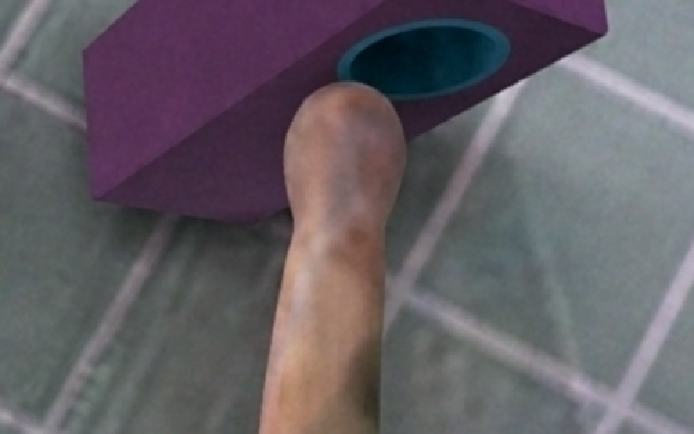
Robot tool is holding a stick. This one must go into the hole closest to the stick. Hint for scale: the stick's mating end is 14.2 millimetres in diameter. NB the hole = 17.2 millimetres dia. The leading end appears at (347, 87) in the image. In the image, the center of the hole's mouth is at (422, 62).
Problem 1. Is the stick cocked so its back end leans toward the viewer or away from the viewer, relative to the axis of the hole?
Toward
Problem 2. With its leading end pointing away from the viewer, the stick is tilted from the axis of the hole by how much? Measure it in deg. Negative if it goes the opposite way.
2
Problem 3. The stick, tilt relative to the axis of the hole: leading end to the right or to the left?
Right
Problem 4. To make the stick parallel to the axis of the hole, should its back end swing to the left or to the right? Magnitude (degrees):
Right, 6°
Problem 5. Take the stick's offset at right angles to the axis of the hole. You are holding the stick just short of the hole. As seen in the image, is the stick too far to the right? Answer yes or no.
No
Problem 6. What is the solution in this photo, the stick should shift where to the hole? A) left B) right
B
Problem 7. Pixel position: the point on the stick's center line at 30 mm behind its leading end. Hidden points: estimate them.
(342, 334)
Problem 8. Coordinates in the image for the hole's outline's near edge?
(421, 27)
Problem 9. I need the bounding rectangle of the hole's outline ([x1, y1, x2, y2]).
[349, 26, 496, 94]
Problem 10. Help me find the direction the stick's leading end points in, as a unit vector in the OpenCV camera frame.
[0.03, -0.98, 0.19]
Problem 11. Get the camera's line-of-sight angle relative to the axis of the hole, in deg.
65°
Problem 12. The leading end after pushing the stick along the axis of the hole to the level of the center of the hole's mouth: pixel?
(345, 70)
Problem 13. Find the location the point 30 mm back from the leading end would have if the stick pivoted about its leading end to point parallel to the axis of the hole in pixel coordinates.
(373, 335)
